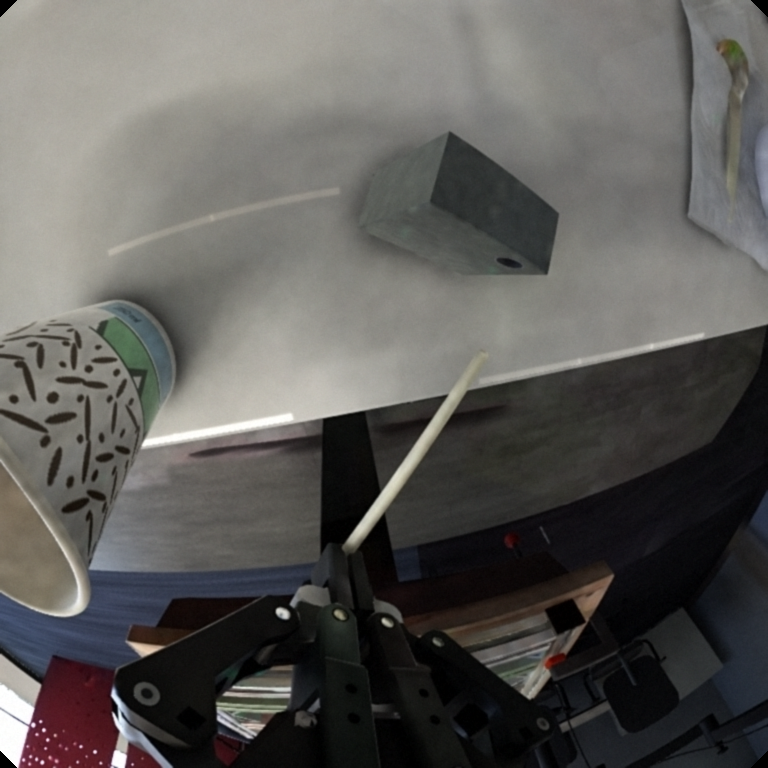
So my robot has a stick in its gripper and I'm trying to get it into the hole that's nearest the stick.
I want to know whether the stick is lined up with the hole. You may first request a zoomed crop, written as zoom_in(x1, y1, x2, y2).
zoom_in(410, 220, 620, 430)
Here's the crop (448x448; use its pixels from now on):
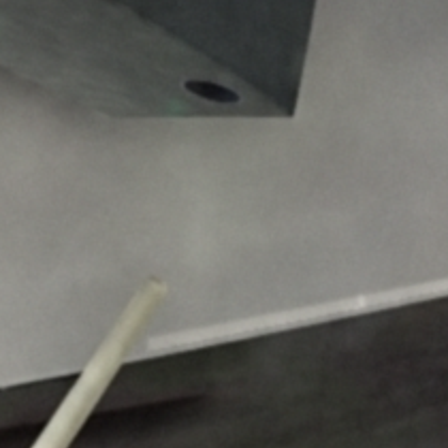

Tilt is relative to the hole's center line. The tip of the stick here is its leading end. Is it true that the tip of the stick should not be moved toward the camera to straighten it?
Yes

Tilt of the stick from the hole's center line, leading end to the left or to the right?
Right

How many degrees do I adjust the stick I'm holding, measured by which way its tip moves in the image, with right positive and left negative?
-17°

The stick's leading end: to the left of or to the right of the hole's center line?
Left
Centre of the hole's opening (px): x=211, y=91
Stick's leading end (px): x=159, y=279
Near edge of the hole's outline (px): x=214, y=82
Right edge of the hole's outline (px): x=240, y=99
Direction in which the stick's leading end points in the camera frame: [0.49, -0.82, -0.29]

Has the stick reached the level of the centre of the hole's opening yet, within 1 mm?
No
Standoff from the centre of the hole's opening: 29.2 mm
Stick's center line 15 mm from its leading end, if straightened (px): x=131, y=378
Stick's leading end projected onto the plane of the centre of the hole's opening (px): x=206, y=93
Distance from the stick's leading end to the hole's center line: 1.7 mm
